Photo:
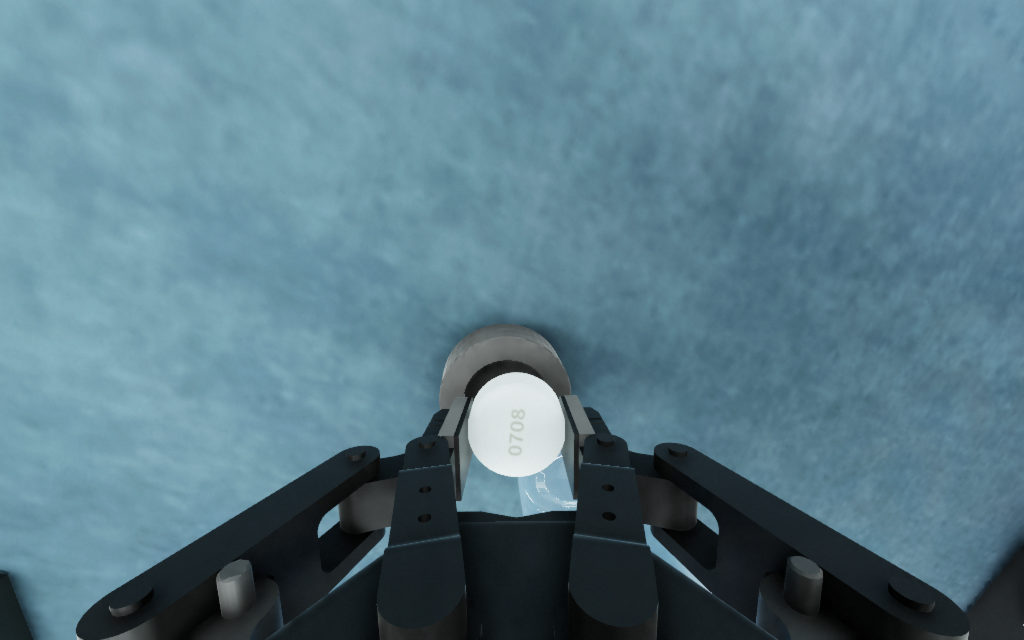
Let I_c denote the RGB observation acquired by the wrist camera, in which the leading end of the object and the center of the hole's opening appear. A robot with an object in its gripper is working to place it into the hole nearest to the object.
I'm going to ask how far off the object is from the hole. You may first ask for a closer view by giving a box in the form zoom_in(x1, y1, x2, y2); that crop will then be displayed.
zoom_in(440, 330, 630, 520)
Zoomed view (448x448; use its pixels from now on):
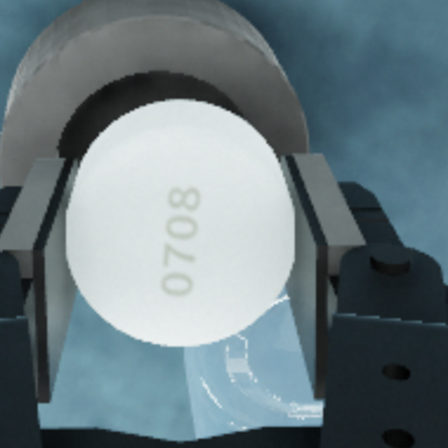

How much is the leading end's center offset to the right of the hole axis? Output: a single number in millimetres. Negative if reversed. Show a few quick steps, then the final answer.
Leading end at [179, 198], hole at [156, 165]
Gap along the axis ≈ 13.0 mm
Pushed straight in, it lands at [172, 163]
Its miss has a component of 16.6 px right
Scale that way ≈ 5.42 px/mm
Offset = 16.6 / 5.42 = 3.1 mm
=> 3.1

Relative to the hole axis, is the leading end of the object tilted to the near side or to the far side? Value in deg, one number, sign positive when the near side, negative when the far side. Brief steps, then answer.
Leading end at [179, 198]
10 mm back along its center line: [180, 223]
If it were straight, that would be at [186, 230]
The difference has a component of 7.0 px to the near side
At about 5.51 px/mm, that's 7.0 / 5.51 = 1.3 mm
Its tail end leans asin(1.3 / 10) = 7° that way, so its leading end points to the far side
=> -7

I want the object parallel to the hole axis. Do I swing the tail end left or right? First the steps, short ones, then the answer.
Leading end at [179, 198]
10 mm back along its center line: [180, 223]
If it were straight, that would be at [186, 230]
The difference has a component of 4.5 px left
At about 6.25 px/mm, that's 4.5 / 6.25 = 0.7 mm
Its tail end leans asin(0.7 / 10) = 4° that way, so its leading end points right
=> right

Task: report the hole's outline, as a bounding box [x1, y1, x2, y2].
[55, 71, 255, 252]

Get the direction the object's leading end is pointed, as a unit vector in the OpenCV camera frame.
[0.00, -0.16, 0.99]

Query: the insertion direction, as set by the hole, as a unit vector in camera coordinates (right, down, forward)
[-0.09, -0.27, 0.96]

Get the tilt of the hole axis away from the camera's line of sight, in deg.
28°

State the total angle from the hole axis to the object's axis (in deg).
8°
